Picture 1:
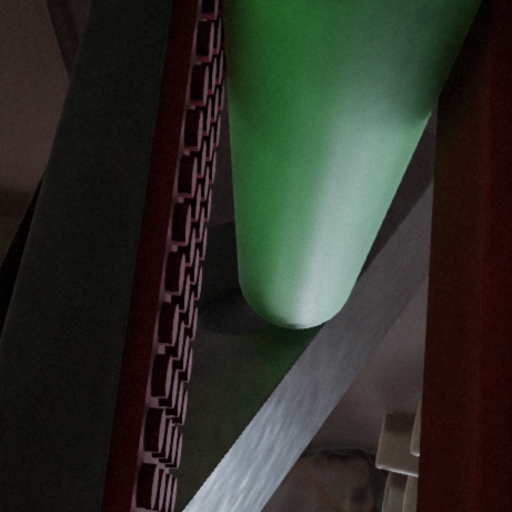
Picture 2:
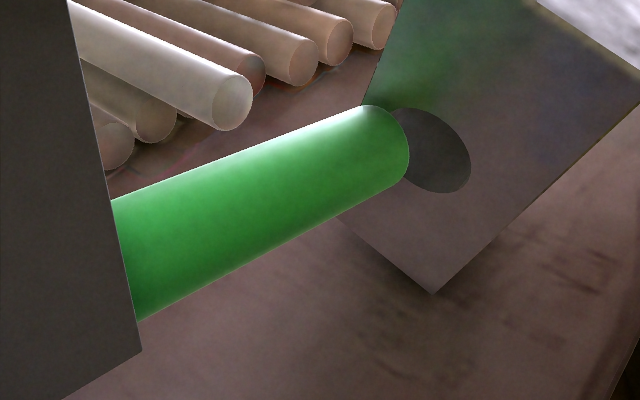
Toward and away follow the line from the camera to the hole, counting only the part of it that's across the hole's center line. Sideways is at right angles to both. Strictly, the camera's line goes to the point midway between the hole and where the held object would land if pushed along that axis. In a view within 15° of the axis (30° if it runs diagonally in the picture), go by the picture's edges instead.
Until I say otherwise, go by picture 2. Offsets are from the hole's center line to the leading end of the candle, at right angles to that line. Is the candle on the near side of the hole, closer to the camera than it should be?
No
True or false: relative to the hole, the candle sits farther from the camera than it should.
True
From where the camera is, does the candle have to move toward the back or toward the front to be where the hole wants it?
front
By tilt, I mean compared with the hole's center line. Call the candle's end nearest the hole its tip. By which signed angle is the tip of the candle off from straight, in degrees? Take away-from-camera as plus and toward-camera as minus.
+10.4°
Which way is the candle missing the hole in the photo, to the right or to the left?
It's missing it to the left.
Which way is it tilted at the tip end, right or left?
right
